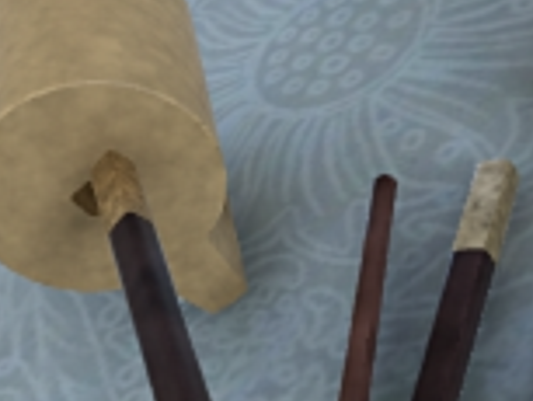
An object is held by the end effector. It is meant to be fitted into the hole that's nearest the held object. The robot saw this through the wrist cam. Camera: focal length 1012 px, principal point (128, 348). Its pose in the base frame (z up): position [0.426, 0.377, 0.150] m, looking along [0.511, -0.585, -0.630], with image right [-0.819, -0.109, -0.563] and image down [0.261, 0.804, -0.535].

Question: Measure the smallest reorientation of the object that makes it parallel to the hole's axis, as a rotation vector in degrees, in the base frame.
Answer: [-2, 0, -8]
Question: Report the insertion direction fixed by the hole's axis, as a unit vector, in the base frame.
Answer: [0.21, -0.98, 0.00]
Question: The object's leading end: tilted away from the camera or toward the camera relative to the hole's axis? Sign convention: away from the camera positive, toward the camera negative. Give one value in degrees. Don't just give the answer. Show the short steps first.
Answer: If it were straight, the object would be seen about 37° from end-on
It's seen about 32° from end-on
Its back end leans 37 - 32 = 5° toward the camera, so its leading end points away from the camera
Answer: 5
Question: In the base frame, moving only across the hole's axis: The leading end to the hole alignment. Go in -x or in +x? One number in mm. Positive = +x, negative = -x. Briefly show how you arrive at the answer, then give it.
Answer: Move right ≈ -3.7 mm, along [-0.83, -0.18, -0.52]
Move away from the camera ≈ 8.9 mm, along [0.51, 0.11, -0.85]
x: -3.7 × -0.83 + 8.9 × 0.51 = 7.6 mm
Answer: 7.6
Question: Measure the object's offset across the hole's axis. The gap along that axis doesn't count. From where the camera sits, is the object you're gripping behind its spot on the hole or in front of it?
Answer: In front
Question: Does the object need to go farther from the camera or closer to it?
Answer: Farther from the camera, by 8.9 mm.
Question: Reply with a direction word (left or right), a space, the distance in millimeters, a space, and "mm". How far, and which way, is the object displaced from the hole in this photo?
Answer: right 3.7 mm
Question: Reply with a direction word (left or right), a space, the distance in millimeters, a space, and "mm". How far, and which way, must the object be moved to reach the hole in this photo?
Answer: left 3.7 mm
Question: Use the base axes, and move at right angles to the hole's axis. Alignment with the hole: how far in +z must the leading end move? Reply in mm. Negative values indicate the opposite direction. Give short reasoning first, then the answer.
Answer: Move right ≈ -3.7 mm, along [-0.83, -0.18, -0.52]
Move away from the camera ≈ 8.9 mm, along [0.51, 0.11, -0.85]
z: -3.7 × -0.52 + 8.9 × -0.85 = -5.6 mm
Answer: -5.6
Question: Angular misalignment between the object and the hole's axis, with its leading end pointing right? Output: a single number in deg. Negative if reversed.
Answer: -6
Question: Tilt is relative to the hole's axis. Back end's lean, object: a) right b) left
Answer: a
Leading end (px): (111, 167)
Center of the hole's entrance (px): (95, 197)
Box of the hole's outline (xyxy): [67, 175, 122, 219]
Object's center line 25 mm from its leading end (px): (134, 241)
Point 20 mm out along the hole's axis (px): (100, 265)
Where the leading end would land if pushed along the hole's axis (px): (111, 159)
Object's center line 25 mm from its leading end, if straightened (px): (120, 254)
